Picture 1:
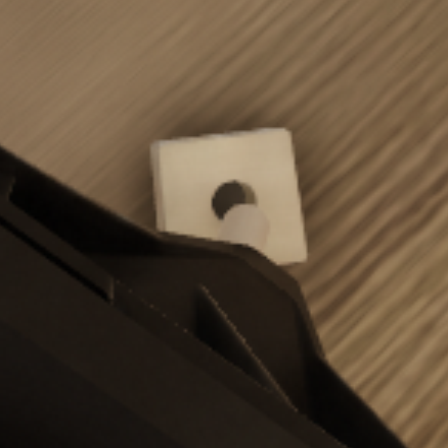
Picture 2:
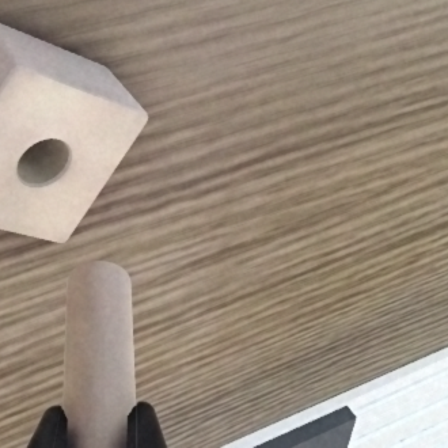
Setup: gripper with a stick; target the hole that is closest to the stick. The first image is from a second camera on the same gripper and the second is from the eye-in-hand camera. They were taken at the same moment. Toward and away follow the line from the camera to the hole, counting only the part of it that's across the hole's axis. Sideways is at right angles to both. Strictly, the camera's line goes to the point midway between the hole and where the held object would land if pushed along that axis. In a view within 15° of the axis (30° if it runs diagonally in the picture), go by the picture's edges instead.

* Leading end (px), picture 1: (246, 225)
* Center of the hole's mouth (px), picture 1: (234, 202)
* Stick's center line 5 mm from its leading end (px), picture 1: (242, 235)
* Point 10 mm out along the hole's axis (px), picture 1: (242, 206)
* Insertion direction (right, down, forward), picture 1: [-0.15, 0.07, 0.99]
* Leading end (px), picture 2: (98, 280)
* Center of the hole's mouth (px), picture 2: (45, 164)
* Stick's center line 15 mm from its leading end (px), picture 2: (99, 371)
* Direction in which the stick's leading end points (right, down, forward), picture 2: [0.03, -0.63, 0.78]
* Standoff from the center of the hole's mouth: 26.3 mm
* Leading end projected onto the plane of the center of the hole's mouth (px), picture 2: (27, 170)
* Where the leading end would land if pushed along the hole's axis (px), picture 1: (224, 213)
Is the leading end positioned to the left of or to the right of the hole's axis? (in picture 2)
Left
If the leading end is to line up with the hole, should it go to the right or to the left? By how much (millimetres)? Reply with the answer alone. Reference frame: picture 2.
Right, 2.9 mm
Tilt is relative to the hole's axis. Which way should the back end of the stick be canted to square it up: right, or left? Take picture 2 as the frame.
It should be canted right.
